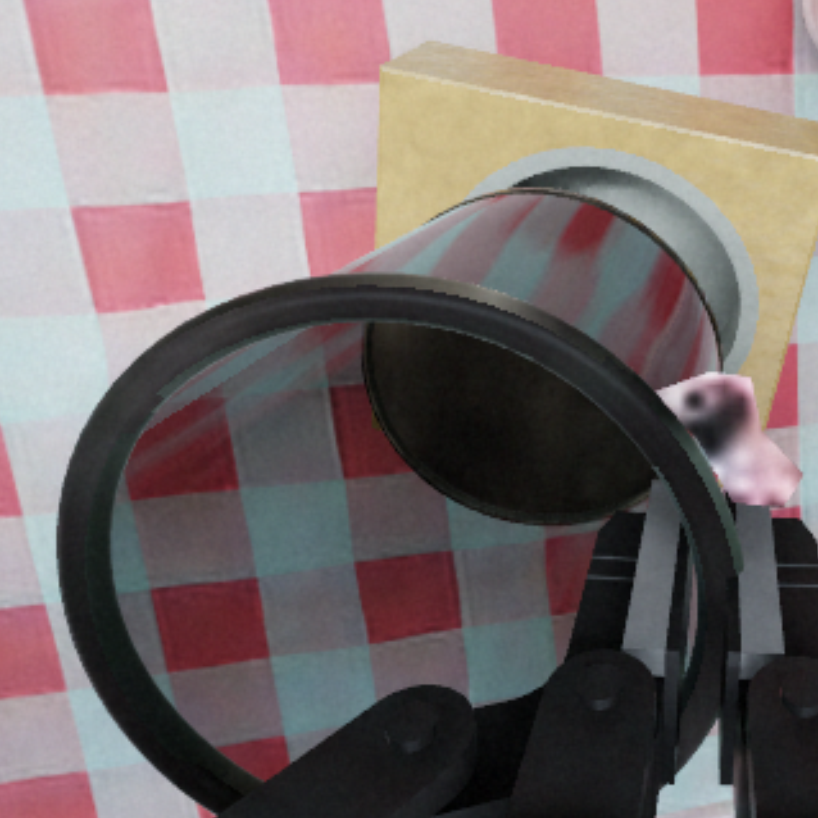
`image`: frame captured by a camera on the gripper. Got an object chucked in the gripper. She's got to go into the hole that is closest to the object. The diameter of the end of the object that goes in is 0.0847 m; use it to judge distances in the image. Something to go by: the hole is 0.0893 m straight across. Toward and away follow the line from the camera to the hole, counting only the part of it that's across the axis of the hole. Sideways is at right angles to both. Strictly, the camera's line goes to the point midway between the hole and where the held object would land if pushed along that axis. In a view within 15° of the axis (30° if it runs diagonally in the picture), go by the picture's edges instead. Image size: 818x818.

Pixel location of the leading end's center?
(545, 363)
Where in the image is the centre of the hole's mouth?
(596, 305)
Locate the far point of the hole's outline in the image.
(556, 417)
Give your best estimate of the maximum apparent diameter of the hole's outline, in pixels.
291
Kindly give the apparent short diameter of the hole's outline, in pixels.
253
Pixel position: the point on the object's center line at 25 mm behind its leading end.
(521, 403)
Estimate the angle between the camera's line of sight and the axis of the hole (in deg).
28
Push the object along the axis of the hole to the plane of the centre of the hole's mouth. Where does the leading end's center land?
(585, 262)
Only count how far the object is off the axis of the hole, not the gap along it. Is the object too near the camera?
Yes
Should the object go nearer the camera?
No
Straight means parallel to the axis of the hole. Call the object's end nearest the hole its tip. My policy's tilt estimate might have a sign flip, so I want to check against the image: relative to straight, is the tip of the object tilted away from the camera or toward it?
The tip is tilted away from the camera.
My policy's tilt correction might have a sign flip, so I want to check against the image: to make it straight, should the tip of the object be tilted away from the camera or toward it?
The tip should be tilted toward the camera.
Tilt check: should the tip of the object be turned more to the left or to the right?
left
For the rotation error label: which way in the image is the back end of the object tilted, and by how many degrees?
Left, 4°
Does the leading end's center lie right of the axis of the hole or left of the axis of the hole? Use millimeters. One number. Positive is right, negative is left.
-7.7
